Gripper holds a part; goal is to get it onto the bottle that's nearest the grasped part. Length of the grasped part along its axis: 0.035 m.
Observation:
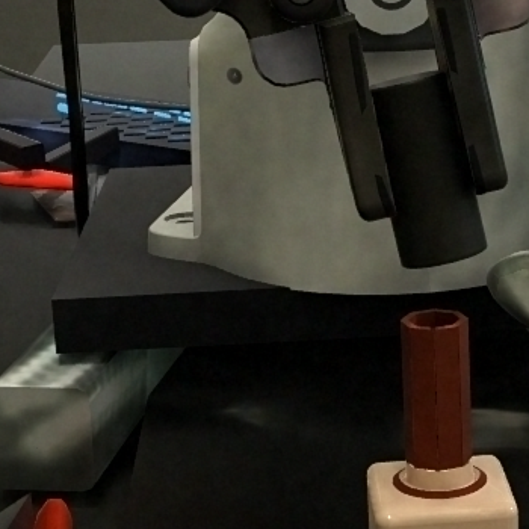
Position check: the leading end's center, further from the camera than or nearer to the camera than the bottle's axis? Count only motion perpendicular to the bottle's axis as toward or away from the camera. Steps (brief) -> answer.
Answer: Leading end at [444, 256], bottle at [434, 319]
Gap along the axis ≈ 10.9 mm
Pushed straight on, it lands at [446, 311]
Its miss has a component of 7.7 px further from the camera
Scale that way ≈ 1.64 px/mm
Offset = 7.7 / 1.64 = 4.7 mm
Answer: further

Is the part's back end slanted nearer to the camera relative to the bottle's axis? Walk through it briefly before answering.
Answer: If it were straight, the part would be seen about 74° from end-on
It's seen about 80° from end-on
Its back end leans 80 - 74 = 6° further from the camera, so its leading end points nearer to the camera
Answer: no
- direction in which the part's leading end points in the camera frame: [0.22, 0.97, 0.11]
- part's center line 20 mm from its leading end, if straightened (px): [441, 154]
